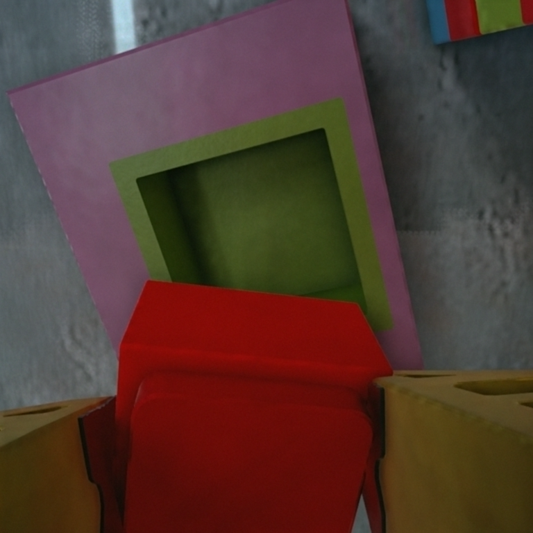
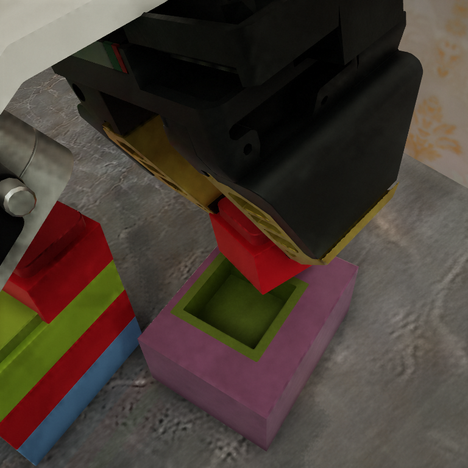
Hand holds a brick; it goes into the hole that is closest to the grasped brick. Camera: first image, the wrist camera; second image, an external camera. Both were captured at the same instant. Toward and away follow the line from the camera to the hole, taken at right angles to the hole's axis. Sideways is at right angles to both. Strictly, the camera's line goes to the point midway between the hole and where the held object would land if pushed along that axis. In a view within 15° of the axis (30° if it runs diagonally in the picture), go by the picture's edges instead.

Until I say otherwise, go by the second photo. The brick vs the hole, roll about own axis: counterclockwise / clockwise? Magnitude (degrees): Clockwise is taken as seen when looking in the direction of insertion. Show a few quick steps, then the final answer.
Across its leading end, its midline runs from (239, 271) to (306, 232)
Matched to the hole, that would run from (251, 279) to (293, 226)
So it's rolled about 24° clockwise
So: Clockwise, 24 degrees

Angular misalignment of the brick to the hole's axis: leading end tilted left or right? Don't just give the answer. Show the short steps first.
Leading end at (273, 251)
10 mm back along its center line: (270, 232)
If it were straight, that would be at (274, 234)
The difference has a component of 3.8 px left
At about 2.71 px/mm, that's 3.8 / 2.71 = 1.4 mm
Its tail end leans asin(1.4 / 10) = 8° that way, so its leading end points right
So: Right

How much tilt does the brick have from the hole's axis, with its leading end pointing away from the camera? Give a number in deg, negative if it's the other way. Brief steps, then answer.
If it were straight, the brick would be seen about 39° from end-on
It's seen about 47° from end-on
Its tail end leans 47 - 39 = 8° farther from the camera, so its leading end points closer to the camera
So: -8

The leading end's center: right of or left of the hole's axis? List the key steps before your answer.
Leading end at (273, 251), hole at (240, 298)
Gap along the axis ≈ 13.6 mm
Pushed straight in, it lands at (273, 272)
Its miss has a component of 33.5 px right
Scale that way ≈ 2.52 px/mm
Offset = 33.5 / 2.52 = 13.3 mm
So: Right

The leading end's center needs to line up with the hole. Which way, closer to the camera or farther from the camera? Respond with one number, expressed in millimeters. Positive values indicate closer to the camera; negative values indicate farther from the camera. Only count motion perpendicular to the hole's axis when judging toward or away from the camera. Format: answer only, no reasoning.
11.9

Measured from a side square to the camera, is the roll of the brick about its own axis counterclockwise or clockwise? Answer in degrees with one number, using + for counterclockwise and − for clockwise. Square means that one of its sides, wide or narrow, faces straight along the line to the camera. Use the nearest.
28
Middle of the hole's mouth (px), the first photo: (253, 247)
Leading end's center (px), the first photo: (240, 382)
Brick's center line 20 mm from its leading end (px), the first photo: (242, 474)
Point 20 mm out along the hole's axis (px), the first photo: (228, 295)
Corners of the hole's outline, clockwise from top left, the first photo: (134, 178), (324, 126), (368, 314), (195, 346)
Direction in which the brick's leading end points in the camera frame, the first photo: [-0.06, -0.35, 0.93]
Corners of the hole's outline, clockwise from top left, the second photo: (229, 253), (296, 286), (253, 349), (182, 309)
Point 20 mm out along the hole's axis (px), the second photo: (238, 267)
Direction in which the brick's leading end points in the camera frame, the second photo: [0.19, 0.75, 0.64]
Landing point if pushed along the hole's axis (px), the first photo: (255, 340)

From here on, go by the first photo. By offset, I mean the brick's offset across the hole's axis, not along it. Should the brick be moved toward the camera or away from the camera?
toward the camera

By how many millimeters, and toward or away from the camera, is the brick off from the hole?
16.7 mm away from the camera.
